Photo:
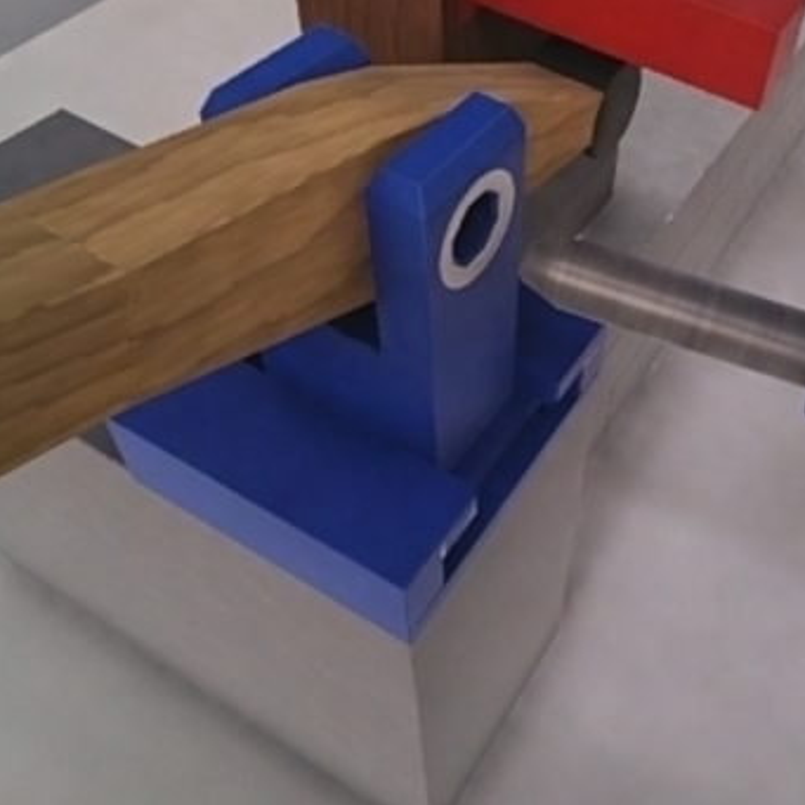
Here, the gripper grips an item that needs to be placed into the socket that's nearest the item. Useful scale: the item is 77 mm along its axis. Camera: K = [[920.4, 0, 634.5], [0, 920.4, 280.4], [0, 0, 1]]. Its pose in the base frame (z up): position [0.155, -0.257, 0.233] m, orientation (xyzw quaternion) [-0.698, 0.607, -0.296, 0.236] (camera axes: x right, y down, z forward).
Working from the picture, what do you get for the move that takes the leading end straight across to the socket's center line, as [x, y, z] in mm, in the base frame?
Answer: [2.4, -0.9, -1.7]
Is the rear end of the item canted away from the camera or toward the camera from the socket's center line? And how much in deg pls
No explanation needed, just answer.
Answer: 8° away
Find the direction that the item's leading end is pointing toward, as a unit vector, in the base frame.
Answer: [0.20, 0.98, 0.02]
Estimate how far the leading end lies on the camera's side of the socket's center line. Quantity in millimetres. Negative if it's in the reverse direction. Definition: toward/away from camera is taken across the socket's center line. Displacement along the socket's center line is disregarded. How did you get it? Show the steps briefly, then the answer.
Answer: Leading end at (526, 260), socket at (478, 229)
Gap along the axis ≈ 8.0 mm
Pushed straight in, it lands at (465, 230)
Its miss has a component of 10.6 px toward the camera
Scale that way ≈ 3.56 px/mm
Offset = 10.6 / 3.56 = 3.0 mm
Answer: +3.0
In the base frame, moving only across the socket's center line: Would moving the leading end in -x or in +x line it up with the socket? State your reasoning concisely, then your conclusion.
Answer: Move down in the image ≈ -0.8 mm, along [-0.70, 0.29, -0.66]
Move away from the camera ≈ 3.0 mm, along [0.61, -0.24, -0.75]
x: -0.8 × -0.7 + 3.0 × 0.61 = 2.4 mm
Answer: +x
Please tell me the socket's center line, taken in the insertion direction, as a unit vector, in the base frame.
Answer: [0.38, 0.93, 0.01]
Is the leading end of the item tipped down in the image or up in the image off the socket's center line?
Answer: Down
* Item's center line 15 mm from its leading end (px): (655, 301)
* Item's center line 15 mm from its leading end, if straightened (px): (646, 317)
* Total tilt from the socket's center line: 11°
